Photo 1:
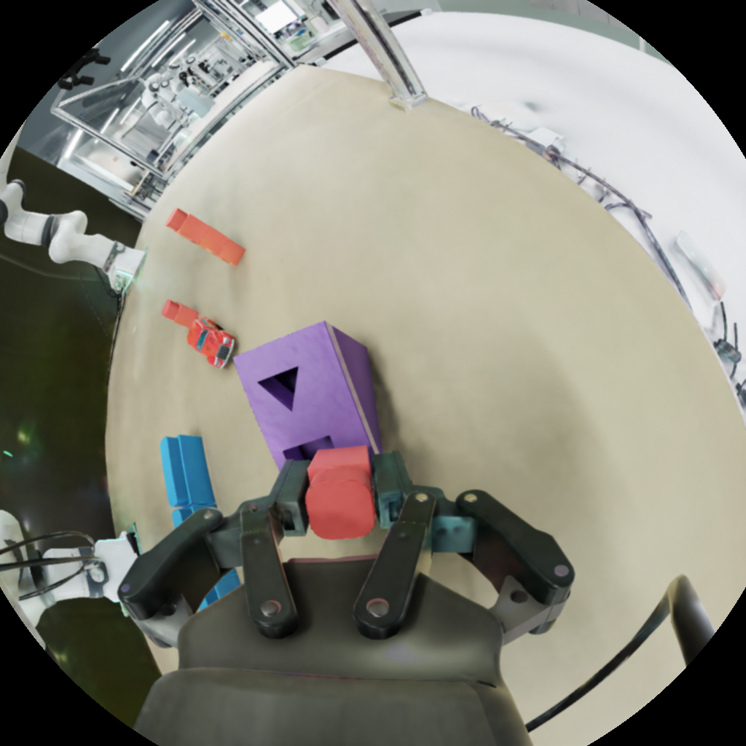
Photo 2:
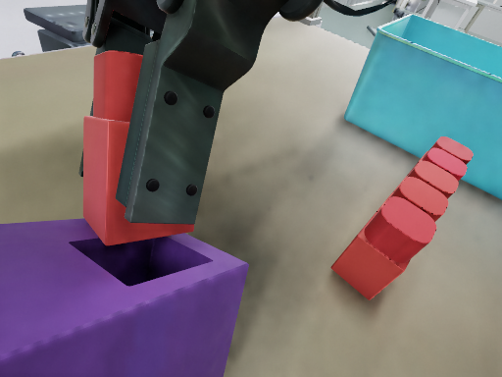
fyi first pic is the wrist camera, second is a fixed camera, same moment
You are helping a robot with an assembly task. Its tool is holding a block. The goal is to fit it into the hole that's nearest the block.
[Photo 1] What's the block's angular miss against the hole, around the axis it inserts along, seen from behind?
14.0 degrees clockwise

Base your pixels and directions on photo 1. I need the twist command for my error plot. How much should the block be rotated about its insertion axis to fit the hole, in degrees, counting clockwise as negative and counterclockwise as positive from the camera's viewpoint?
14.0°

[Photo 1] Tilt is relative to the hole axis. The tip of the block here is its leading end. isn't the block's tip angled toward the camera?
no

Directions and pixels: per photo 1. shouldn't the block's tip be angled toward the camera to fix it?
yes

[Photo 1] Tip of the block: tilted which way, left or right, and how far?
2.1° to the right

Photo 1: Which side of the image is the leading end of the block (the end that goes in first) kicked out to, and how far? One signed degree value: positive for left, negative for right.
-2.1°

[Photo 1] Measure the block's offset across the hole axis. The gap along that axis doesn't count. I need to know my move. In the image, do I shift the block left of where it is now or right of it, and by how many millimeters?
Left of it, 19 mm

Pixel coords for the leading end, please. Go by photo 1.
x=345, y=472

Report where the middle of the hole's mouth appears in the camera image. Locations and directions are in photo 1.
x=315, y=466

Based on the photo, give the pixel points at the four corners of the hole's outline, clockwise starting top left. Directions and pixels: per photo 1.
x=282, y=451, x=329, y=435, x=349, y=480, x=303, y=494

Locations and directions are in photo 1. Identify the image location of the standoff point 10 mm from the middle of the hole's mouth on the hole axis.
x=313, y=473

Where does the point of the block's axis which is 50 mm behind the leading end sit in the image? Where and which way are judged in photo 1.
x=340, y=504

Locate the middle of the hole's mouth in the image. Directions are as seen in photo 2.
x=145, y=252

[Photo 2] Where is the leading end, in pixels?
x=138, y=223

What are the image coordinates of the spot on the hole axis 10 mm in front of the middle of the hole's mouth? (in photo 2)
x=150, y=223

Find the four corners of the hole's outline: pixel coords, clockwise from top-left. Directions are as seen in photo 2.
x=67, y=242, x=155, y=230, x=214, y=260, x=128, y=287

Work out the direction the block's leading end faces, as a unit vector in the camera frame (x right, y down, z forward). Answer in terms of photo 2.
[-0.12, 0.97, 0.20]

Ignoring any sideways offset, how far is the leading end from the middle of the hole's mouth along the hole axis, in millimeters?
3 mm

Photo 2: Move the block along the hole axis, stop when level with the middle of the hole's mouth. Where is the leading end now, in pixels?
x=136, y=232

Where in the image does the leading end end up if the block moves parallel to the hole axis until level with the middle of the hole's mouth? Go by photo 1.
x=345, y=469

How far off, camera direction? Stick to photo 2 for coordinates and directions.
19 mm too far from the camera.

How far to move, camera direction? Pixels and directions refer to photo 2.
19 mm toward the camera.
